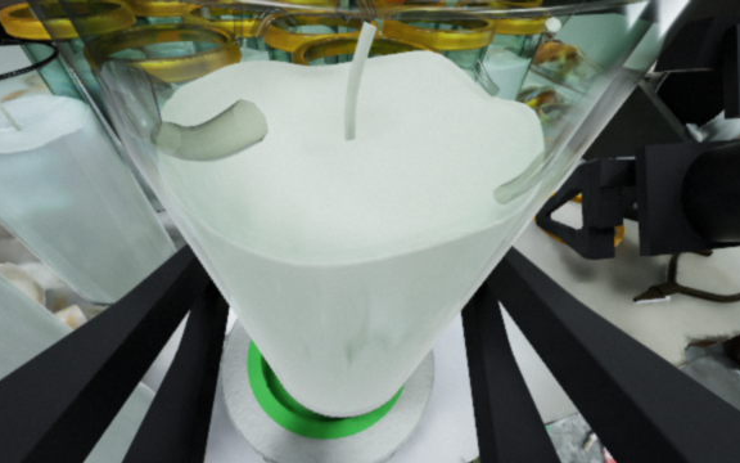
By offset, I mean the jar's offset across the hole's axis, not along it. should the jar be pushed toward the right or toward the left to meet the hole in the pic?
toward the left

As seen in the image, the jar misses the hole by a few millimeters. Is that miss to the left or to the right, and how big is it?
To the right, 7.1 mm

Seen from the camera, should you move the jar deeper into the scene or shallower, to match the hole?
Deeper

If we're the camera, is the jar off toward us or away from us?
toward us

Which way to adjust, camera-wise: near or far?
Far.

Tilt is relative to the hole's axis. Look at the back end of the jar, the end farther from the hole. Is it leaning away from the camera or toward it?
Toward it

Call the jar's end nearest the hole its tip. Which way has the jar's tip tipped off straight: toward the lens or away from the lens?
Away from the lens, by 7°.
